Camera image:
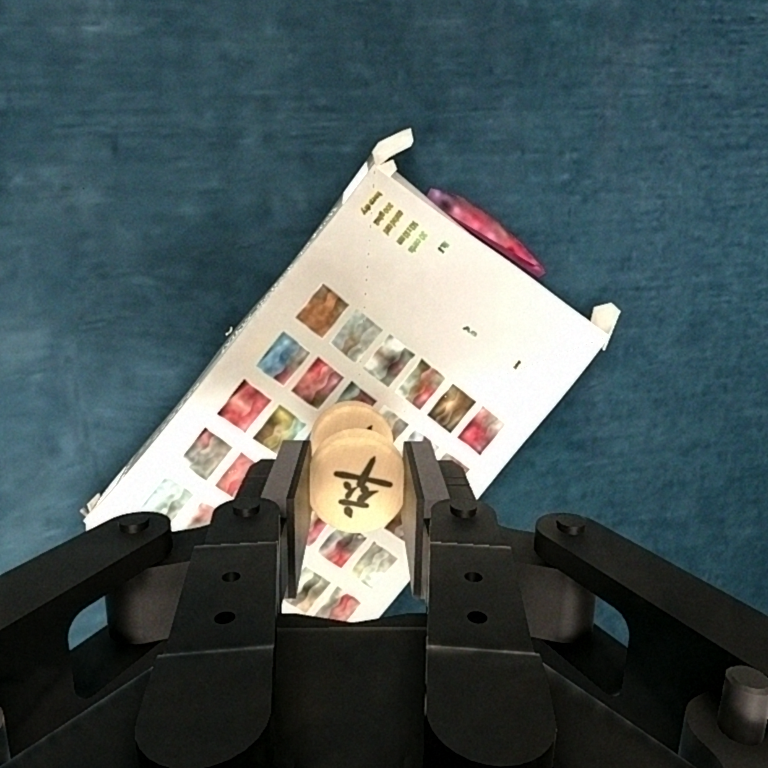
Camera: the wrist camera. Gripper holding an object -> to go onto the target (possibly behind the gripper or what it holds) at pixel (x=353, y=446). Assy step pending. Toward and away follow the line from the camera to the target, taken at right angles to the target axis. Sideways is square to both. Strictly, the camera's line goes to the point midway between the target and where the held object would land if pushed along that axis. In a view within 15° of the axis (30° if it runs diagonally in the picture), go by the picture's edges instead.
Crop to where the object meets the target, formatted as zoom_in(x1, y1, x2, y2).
zoom_in(200, 370, 380, 550)
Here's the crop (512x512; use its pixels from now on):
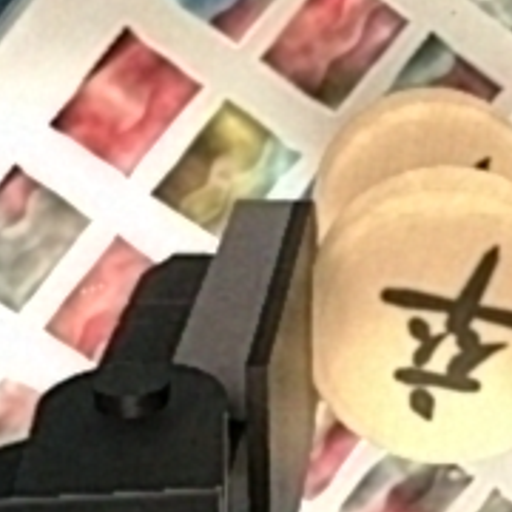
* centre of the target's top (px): (436, 217)
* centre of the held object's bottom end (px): (446, 295)
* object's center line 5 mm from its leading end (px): (446, 313)
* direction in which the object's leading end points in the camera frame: [-0.03, -0.18, 0.98]
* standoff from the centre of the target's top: 26.8 mm
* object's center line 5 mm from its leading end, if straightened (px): (453, 312)
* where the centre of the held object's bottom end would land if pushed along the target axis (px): (414, 219)
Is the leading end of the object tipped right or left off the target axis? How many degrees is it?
right, 8°
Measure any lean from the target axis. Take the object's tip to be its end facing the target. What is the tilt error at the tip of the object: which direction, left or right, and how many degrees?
Right, 8°
